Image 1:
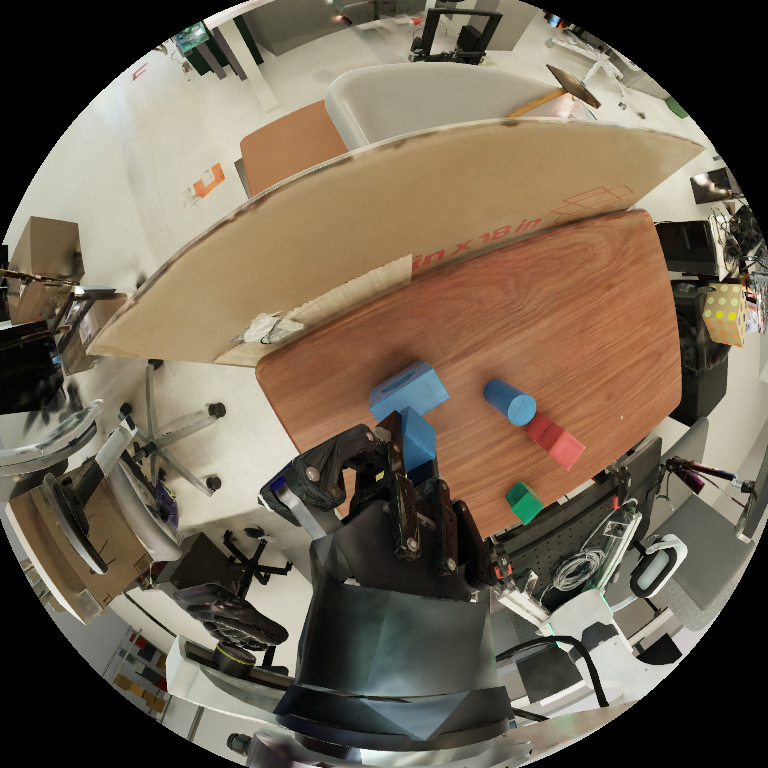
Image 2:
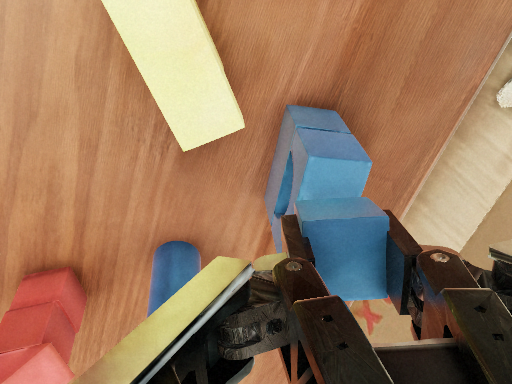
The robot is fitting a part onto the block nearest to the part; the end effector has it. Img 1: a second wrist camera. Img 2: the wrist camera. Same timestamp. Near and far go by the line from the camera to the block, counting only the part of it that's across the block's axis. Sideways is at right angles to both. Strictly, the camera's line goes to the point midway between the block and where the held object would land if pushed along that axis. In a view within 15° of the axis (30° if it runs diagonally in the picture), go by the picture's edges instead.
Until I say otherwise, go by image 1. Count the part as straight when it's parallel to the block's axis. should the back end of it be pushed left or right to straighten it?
right
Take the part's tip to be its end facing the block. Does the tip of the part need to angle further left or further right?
Further left
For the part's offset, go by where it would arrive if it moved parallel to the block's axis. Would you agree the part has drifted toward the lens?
No
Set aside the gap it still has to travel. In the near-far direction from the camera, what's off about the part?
It's too far from the camera.
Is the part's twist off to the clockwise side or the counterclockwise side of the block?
counterclockwise
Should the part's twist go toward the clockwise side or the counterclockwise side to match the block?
clockwise
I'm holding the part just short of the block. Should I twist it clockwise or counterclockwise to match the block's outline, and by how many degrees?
Clockwise, 12 degrees.
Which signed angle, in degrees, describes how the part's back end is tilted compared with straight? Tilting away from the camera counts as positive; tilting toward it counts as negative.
+14°
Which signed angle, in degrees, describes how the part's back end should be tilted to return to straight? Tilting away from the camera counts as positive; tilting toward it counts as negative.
-14°
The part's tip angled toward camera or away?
toward
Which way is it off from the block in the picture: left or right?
Left
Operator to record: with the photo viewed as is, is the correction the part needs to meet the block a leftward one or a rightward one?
Rightward
